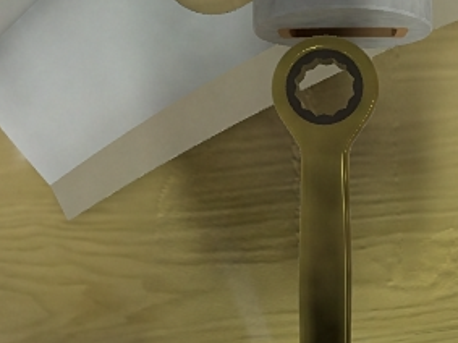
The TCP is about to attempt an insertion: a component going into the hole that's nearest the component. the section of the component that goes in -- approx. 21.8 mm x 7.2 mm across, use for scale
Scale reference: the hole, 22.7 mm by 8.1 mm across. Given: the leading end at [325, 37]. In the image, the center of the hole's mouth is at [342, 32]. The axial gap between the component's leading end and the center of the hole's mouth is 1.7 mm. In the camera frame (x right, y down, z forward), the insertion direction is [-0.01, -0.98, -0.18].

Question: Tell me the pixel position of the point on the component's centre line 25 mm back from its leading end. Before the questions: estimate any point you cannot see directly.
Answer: [325, 156]
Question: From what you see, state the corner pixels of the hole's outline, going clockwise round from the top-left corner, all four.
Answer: [287, 29], [398, 28], [394, 37], [291, 37]
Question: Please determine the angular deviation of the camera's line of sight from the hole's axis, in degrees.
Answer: 76
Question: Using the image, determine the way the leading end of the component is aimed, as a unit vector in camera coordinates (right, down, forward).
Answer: [0.00, -0.99, -0.16]
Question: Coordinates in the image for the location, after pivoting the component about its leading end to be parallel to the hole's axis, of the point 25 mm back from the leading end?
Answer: [326, 156]
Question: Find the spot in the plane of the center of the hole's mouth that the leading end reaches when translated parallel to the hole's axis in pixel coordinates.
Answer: [325, 29]
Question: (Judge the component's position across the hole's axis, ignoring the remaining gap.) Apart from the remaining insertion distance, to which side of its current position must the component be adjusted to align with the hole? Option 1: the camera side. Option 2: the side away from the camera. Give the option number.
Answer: 2
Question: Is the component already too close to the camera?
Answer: Yes
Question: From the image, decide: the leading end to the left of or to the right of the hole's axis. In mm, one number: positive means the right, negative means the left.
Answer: -3.6
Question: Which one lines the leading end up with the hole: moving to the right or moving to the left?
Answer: Right
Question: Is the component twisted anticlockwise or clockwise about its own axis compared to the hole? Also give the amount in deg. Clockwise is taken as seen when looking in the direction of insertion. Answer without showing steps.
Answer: 2 degrees anticlockwise
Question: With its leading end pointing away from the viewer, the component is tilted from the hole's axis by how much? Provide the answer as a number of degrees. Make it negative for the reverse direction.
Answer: 1
